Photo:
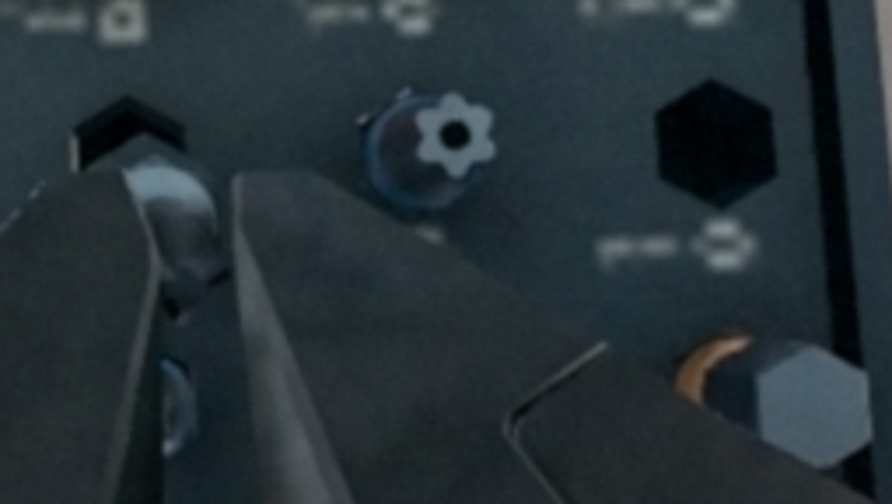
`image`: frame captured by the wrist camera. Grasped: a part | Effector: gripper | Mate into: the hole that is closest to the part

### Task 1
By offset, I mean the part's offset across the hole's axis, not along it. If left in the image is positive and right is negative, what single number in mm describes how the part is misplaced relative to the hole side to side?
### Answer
-0.8 mm

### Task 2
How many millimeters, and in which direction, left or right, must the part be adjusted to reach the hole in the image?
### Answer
0.8 mm, left

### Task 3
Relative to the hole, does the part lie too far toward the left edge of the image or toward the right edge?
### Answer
It lies too far toward the right edge.

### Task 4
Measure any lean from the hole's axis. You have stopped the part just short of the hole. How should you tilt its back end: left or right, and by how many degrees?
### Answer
Left, 3°

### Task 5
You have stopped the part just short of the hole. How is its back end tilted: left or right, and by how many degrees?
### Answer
Right, 3°

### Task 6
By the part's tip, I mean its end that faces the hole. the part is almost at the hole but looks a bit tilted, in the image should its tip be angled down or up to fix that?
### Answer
its tip should be angled down.

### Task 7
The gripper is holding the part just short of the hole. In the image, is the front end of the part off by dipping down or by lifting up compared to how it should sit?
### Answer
up

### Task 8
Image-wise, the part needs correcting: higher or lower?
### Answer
Higher

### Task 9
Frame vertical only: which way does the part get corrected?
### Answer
Toward the top

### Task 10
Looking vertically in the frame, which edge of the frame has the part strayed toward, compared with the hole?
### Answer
The bottom edge
